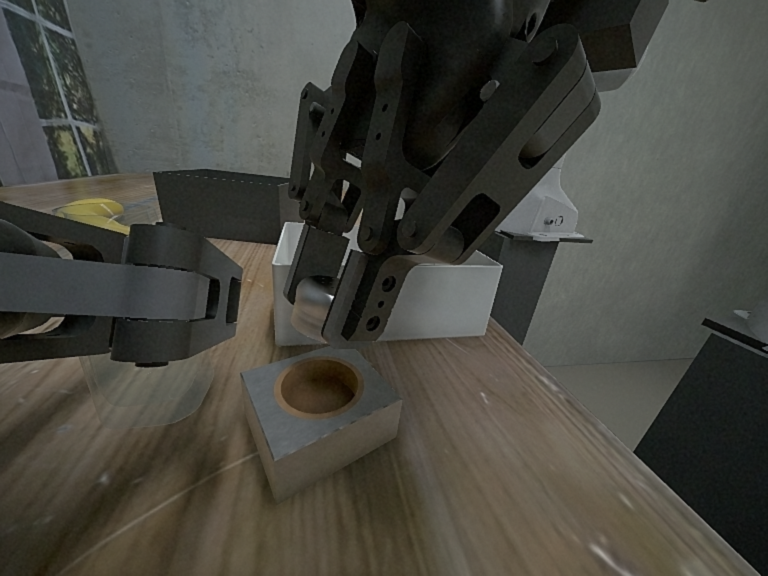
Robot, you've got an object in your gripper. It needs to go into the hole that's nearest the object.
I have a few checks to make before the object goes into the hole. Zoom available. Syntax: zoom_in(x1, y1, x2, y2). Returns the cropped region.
zoom_in(210, 270, 400, 460)
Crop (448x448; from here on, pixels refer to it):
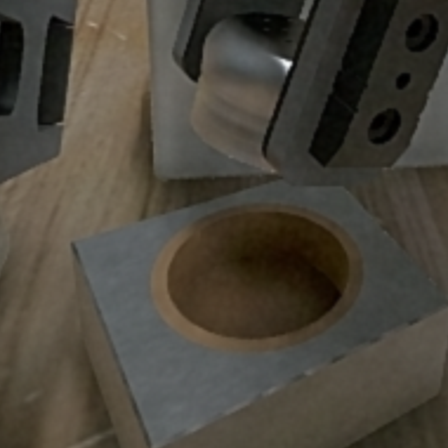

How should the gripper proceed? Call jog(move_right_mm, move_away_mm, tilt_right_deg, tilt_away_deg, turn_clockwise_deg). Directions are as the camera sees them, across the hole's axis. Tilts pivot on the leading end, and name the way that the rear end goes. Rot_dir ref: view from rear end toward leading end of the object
jog(-2.8, -7.6, -13, -8, 0)
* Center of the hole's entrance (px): (260, 267)
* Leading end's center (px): (278, 132)
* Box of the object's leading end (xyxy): [190, 95, 361, 176]
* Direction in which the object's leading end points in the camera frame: [-0.29, 0.93, 0.23]
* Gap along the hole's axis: 26.8 mm
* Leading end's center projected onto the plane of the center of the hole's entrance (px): (275, 241)
